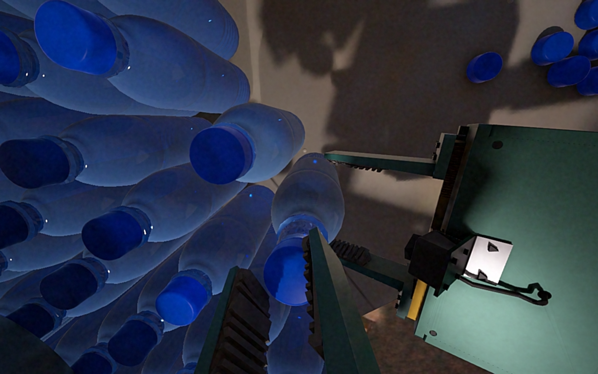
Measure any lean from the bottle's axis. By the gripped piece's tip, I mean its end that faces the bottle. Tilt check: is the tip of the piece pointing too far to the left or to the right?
right

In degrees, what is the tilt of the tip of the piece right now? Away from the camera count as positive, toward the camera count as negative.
+10°

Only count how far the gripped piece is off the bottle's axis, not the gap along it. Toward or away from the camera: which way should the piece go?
Toward the camera
